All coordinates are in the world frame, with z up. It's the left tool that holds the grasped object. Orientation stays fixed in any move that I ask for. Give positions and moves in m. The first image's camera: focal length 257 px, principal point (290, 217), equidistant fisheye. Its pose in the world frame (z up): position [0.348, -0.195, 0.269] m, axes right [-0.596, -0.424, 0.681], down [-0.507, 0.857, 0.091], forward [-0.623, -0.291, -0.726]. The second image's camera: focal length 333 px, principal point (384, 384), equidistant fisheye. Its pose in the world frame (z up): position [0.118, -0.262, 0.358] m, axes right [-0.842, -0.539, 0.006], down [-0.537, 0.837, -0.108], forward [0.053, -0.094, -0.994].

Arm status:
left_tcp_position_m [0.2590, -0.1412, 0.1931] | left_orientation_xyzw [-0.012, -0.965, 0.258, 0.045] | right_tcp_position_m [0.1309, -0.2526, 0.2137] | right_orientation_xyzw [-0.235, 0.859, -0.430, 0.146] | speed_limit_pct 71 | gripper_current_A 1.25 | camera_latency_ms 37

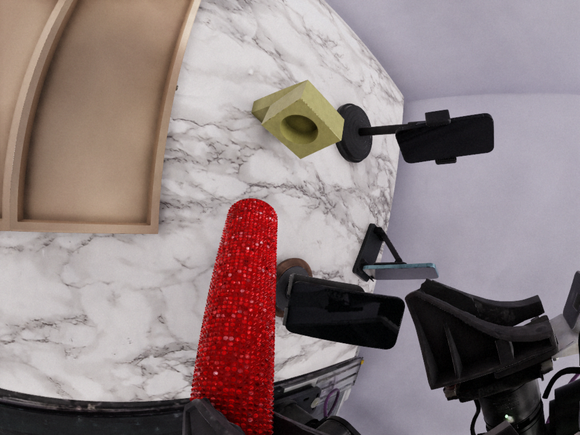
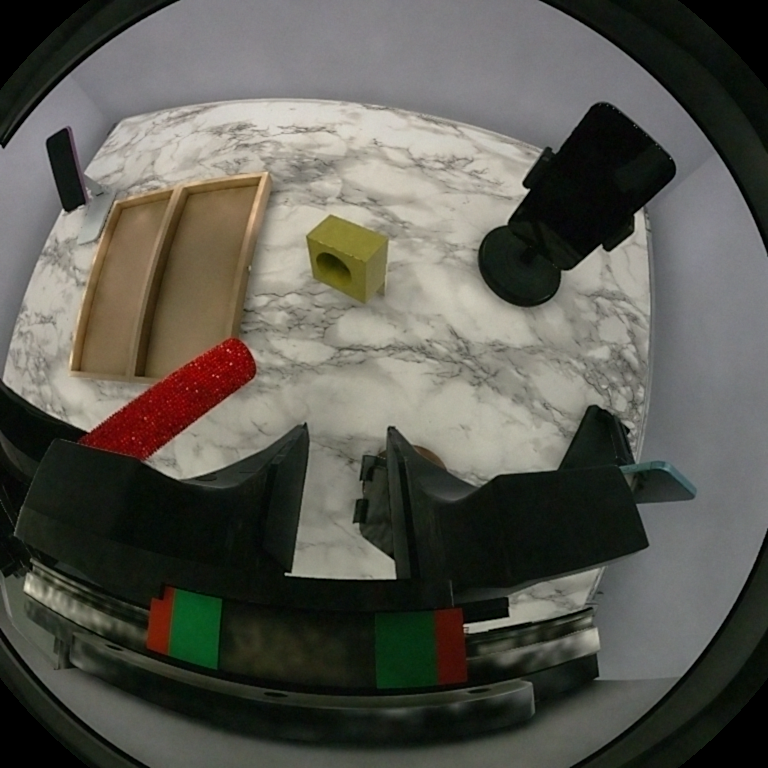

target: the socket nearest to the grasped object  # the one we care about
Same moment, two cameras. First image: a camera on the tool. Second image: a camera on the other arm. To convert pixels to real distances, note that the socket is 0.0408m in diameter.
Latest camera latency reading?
37 ms

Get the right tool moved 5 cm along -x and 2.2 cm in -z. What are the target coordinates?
[0.0809, -0.2526, 0.1917]
